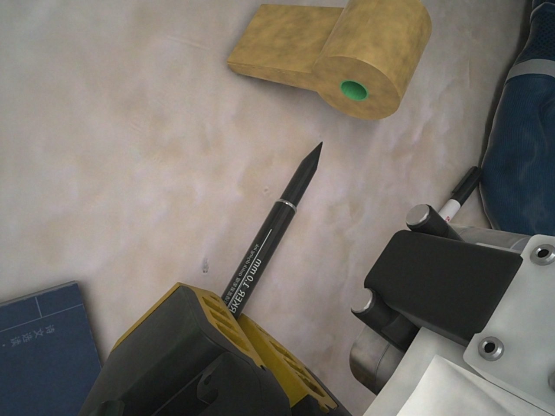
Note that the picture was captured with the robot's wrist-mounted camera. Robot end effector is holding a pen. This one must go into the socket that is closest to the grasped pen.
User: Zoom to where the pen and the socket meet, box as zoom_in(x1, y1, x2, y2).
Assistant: zoom_in(230, 60, 420, 250)
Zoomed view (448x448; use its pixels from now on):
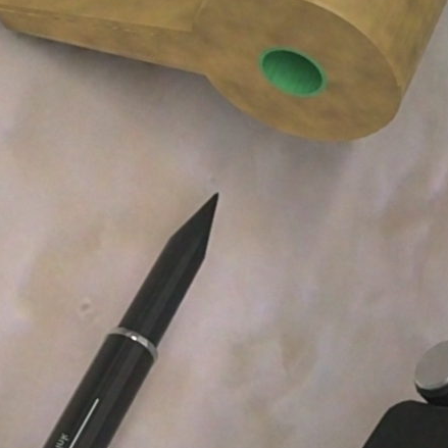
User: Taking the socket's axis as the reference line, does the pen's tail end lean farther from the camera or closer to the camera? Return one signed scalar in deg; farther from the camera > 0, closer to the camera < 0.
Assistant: -9
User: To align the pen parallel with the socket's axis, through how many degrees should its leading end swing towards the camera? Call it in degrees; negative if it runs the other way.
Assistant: 9
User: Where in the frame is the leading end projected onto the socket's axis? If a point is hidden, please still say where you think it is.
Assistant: (238, 182)
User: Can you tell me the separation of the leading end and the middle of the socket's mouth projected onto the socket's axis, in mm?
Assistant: 28.1
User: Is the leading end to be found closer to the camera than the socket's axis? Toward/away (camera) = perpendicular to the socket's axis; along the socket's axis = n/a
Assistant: No
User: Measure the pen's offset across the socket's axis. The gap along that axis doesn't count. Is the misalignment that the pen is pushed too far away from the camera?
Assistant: Yes
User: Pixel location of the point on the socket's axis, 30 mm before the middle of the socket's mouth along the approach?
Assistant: (234, 190)
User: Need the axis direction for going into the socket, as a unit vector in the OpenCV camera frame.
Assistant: [0.43, -0.86, 0.28]
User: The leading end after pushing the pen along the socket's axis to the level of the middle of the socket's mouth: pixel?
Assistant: (271, 85)
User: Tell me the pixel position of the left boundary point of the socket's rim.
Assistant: (263, 58)
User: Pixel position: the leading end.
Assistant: (218, 192)
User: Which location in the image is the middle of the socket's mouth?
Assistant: (292, 72)
